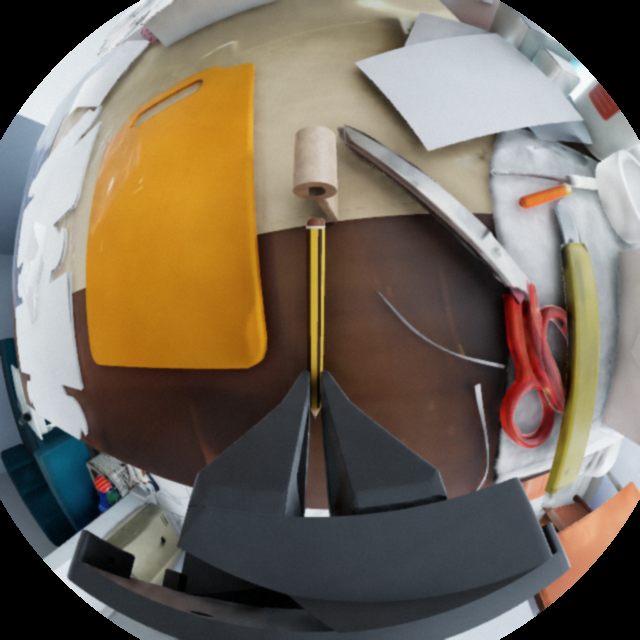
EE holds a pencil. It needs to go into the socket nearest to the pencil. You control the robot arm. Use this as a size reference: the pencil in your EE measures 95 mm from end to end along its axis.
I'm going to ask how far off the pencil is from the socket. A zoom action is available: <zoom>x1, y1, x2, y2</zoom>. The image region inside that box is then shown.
<zoom>250, 150, 390, 290</zoom>
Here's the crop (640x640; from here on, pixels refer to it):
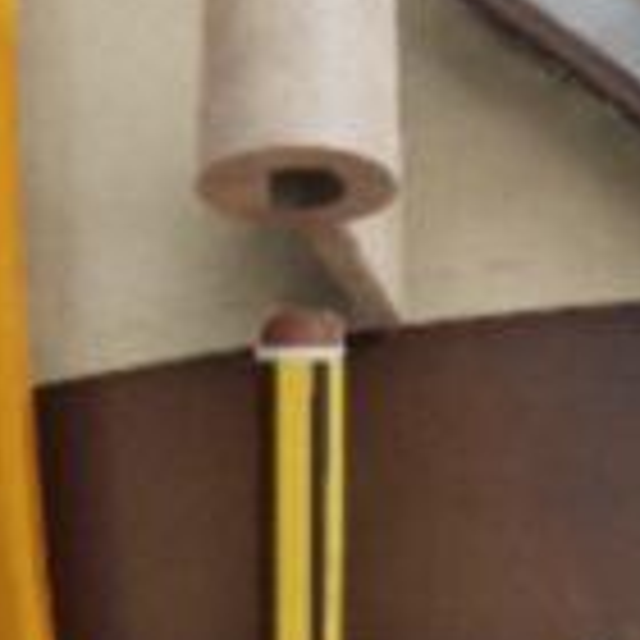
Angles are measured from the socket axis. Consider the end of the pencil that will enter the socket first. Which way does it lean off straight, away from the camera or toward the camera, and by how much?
Toward the camera, 19.1°
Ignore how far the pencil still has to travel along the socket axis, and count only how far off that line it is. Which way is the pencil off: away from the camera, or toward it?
away
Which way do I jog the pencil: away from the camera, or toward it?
toward
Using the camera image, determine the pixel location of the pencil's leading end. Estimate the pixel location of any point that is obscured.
(300, 310)
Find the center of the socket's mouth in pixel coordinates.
(296, 189)
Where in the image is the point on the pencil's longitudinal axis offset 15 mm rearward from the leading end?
(299, 494)
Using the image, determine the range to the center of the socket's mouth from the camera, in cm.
9.2 cm
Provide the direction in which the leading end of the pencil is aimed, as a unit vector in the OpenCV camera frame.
[0.01, -0.92, -0.39]
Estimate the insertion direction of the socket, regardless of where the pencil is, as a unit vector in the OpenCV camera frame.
[0.00, -1.00, -0.06]
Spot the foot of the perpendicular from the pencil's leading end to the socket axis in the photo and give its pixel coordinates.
(296, 288)
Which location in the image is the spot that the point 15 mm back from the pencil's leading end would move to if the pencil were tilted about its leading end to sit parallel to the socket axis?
(300, 493)
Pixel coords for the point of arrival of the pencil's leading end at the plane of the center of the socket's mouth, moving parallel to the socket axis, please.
(300, 215)
